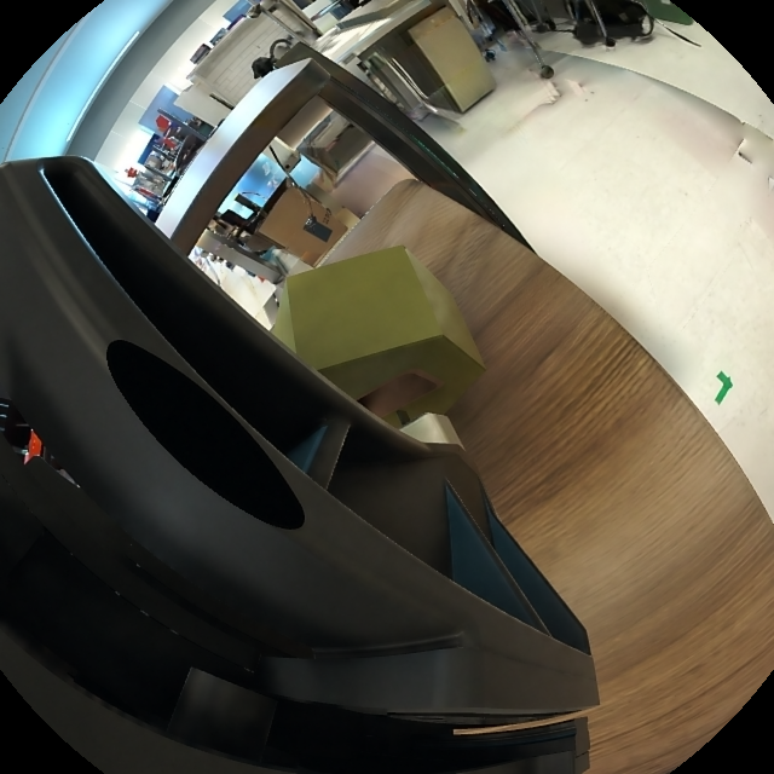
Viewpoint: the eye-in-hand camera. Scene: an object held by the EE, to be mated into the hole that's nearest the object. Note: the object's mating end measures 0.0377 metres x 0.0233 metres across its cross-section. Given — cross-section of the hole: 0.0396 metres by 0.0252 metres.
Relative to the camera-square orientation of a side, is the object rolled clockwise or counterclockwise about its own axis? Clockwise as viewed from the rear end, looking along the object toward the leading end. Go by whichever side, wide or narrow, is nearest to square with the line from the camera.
Counterclockwise
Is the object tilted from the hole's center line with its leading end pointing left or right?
Left
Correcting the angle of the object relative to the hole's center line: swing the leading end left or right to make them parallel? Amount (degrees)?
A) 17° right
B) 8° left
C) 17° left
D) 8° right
D
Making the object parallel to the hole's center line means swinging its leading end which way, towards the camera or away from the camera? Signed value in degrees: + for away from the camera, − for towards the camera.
-1
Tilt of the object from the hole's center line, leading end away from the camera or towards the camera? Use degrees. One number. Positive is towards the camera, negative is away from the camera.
-1
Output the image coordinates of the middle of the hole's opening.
(384, 401)
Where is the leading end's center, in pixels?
(388, 419)
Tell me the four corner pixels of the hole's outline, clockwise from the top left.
(327, 416), (409, 371), (440, 385), (365, 423)
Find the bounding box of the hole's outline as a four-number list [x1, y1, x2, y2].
[327, 371, 440, 423]
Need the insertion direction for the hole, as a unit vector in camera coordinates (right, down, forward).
[-0.26, -0.88, 0.40]
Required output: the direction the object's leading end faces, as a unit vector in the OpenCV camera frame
[-0.40, -0.82, 0.41]
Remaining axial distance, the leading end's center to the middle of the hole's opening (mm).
7.7 mm
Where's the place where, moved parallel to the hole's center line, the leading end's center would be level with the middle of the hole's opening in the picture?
(383, 401)
